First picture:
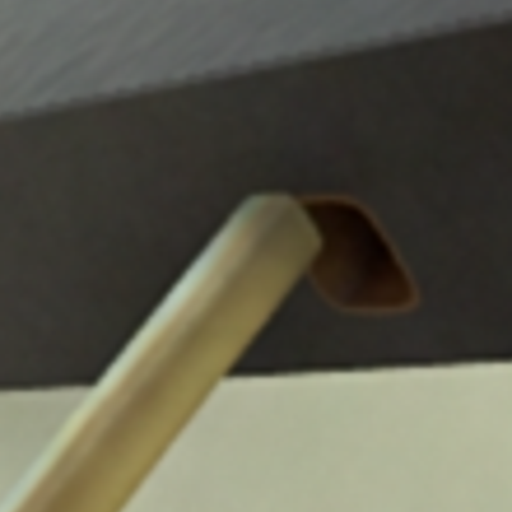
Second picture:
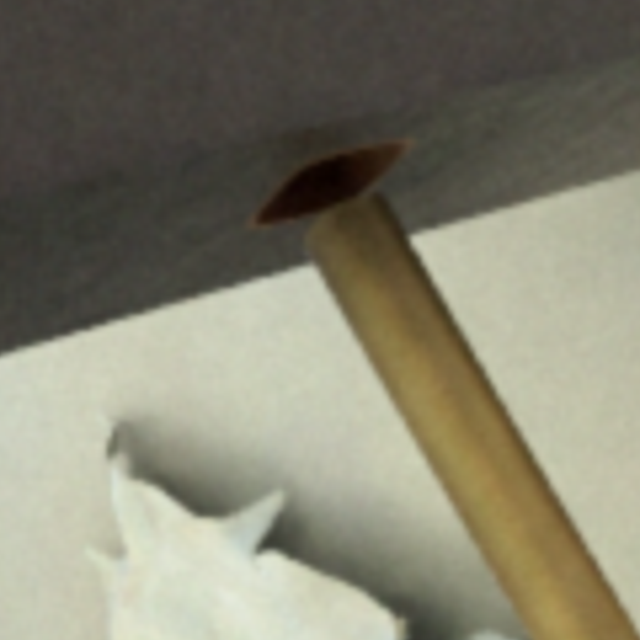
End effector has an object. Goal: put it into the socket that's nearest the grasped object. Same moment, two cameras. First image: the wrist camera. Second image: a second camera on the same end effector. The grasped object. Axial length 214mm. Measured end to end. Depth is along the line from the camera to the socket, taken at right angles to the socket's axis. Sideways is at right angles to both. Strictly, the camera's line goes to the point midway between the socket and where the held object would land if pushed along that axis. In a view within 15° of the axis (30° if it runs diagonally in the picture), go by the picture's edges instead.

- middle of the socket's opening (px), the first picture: [345, 255]
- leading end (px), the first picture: [285, 220]
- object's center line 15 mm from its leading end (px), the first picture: [136, 412]
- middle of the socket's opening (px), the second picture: [329, 183]
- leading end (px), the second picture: [341, 215]
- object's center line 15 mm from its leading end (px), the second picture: [479, 457]
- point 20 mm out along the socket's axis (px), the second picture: [501, 535]
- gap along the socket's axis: 0.7 mm
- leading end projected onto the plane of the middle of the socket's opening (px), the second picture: [335, 203]
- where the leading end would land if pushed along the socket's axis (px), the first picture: [292, 212]

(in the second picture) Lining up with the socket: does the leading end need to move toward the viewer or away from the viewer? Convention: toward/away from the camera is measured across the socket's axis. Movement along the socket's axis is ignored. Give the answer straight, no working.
toward

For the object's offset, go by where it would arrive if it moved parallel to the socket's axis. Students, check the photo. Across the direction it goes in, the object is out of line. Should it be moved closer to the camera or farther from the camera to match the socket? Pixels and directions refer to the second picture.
Closer
